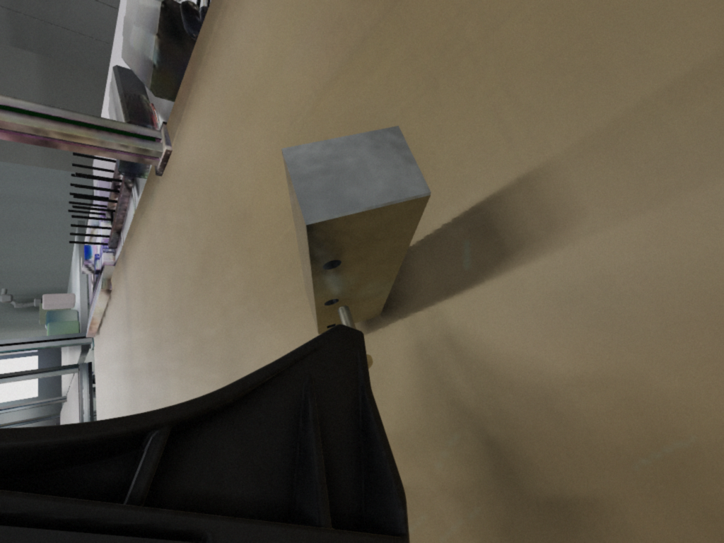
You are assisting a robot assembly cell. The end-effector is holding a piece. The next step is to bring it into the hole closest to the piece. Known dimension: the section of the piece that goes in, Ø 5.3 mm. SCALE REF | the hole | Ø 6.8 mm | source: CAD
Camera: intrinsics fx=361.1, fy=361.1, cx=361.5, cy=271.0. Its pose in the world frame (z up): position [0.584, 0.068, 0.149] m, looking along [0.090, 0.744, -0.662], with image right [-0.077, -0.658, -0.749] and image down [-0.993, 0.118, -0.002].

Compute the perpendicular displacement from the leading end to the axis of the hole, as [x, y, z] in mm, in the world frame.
[-1.1, 2.8, 2.7]
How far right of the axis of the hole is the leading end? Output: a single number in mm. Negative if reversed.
4.0
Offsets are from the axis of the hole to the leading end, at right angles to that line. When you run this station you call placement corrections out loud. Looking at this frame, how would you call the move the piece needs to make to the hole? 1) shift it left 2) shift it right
1
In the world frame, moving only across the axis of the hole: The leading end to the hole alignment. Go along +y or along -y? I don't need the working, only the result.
+y
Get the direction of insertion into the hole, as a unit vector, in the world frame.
[0.93, 0.38, 0.00]
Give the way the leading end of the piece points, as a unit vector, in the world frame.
[0.86, 0.50, -0.11]
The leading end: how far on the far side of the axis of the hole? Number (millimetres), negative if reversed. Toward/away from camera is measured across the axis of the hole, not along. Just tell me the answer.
-0.6
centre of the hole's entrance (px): (331, 302)
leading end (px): (342, 308)
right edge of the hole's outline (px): (338, 299)
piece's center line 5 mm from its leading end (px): (346, 317)
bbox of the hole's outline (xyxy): [324, 298, 338, 305]
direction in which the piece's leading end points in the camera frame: [-0.32, -0.79, 0.52]
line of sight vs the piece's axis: 63 degrees
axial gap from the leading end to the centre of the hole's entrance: 4.5 mm
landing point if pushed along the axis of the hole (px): (339, 299)
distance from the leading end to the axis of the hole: 4.0 mm
